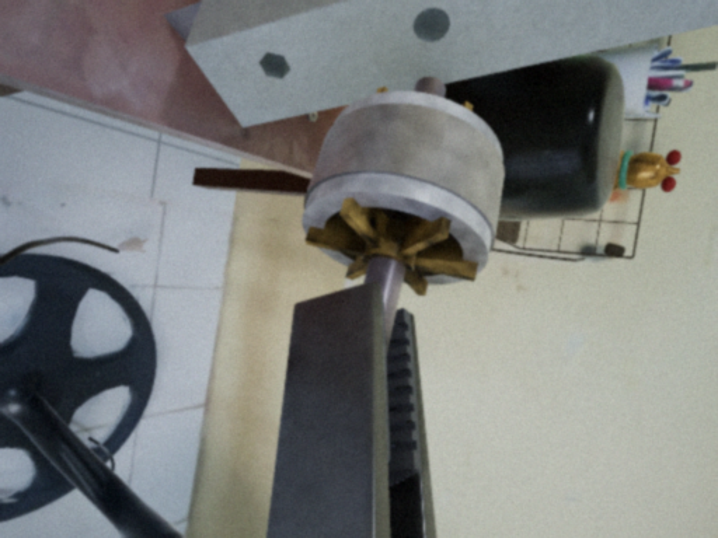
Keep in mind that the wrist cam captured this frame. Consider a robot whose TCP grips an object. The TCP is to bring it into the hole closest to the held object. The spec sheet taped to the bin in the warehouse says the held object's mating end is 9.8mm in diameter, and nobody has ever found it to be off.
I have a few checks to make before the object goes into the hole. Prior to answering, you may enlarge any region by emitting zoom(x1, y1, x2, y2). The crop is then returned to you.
zoom(330, 0, 540, 210)
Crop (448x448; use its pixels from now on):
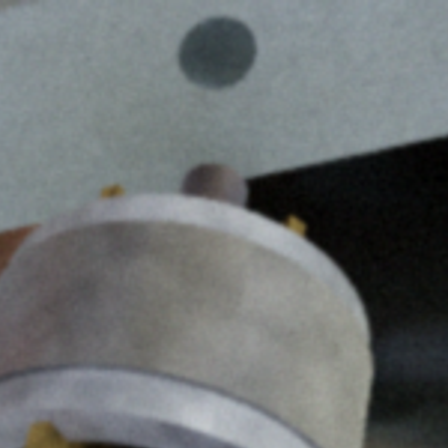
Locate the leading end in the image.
(214, 189)
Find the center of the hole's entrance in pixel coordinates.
(217, 54)
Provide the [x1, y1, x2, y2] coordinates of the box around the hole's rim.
[179, 16, 256, 89]
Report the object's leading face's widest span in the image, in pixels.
66 px
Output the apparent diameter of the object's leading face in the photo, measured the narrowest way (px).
51 px
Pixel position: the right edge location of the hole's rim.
(257, 50)
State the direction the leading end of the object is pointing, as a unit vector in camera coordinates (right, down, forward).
[0.24, -0.89, 0.38]
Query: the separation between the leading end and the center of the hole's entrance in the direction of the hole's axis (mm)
35.5 mm
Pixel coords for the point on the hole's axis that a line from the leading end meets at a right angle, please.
(219, 201)
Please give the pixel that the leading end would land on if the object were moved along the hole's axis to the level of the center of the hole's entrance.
(213, 42)
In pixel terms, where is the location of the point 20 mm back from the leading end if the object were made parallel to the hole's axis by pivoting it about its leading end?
(215, 288)
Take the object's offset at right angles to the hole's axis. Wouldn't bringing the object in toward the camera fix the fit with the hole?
No
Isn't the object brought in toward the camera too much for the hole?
Yes
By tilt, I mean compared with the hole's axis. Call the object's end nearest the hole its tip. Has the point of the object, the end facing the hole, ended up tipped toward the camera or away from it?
Toward the camera
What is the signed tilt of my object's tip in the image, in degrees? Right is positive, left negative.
10.7°
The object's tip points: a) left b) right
b
